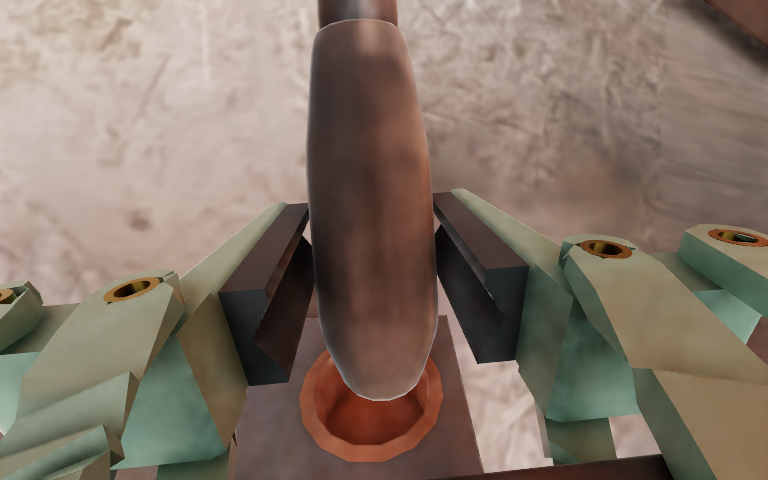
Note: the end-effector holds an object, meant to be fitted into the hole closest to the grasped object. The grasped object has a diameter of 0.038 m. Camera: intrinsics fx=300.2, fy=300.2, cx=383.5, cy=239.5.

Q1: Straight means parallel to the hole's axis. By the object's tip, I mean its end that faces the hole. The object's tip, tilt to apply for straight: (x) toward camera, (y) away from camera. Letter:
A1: y

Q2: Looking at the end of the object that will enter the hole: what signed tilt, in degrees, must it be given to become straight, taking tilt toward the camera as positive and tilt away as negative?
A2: -9°

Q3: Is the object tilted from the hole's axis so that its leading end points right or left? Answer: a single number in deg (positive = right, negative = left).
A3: -1

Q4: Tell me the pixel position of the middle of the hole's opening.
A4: x=371, y=384

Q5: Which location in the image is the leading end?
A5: x=382, y=371

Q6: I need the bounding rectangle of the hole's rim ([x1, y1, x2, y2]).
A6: [312, 340, 428, 445]

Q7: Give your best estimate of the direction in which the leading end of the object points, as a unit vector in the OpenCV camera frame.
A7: [0.06, 0.94, 0.33]

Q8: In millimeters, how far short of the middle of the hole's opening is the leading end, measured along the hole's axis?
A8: 6.1 mm

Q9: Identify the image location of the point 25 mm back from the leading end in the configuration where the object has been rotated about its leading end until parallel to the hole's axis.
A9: x=378, y=317

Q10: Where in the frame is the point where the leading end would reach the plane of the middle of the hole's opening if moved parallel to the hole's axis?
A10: x=383, y=382
